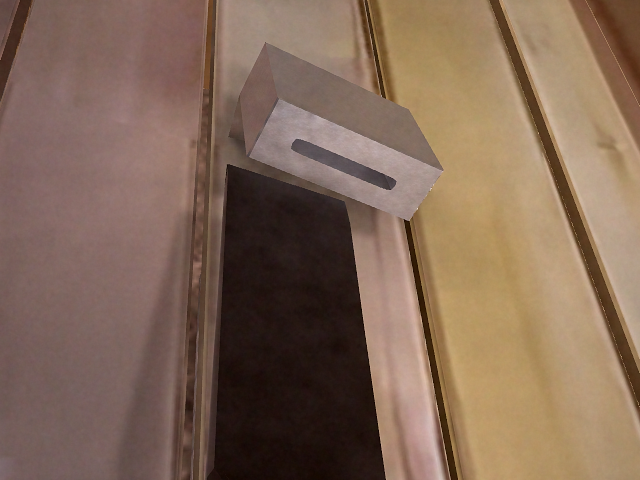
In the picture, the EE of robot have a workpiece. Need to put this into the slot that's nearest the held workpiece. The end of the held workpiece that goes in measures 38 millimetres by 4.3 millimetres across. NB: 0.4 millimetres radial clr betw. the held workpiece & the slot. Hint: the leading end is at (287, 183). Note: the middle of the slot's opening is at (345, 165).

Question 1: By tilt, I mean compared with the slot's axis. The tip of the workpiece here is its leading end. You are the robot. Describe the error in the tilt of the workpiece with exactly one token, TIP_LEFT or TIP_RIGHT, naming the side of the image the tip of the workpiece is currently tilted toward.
TIP_RIGHT
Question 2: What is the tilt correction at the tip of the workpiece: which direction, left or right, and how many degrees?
Left, 5°
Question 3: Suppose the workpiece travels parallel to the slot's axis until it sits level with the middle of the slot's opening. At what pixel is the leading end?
(282, 159)
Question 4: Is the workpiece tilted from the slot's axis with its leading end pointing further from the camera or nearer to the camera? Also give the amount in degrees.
0°
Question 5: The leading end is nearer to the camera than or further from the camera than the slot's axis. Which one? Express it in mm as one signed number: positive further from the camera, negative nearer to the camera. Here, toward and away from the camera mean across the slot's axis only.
-8.2
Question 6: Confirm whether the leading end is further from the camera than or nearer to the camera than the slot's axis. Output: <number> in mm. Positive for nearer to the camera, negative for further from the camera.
8.2
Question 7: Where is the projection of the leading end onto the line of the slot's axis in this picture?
(353, 189)
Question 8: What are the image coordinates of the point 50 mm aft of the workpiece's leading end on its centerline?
(291, 291)
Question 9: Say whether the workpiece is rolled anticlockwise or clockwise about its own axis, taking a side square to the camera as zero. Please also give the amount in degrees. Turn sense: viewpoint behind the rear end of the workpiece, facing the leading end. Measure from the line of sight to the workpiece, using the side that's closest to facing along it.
Clockwise, 23°
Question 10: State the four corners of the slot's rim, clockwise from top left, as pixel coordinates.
(295, 136), (398, 180), (391, 191), (288, 149)
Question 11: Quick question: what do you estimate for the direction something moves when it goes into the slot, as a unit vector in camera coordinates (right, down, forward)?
[-0.14, -0.57, 0.81]
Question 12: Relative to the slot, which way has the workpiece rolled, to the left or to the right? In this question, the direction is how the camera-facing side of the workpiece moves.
Left
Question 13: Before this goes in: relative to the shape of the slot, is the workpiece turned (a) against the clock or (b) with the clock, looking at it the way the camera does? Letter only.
a
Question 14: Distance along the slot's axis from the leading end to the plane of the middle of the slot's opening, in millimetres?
15.4 mm
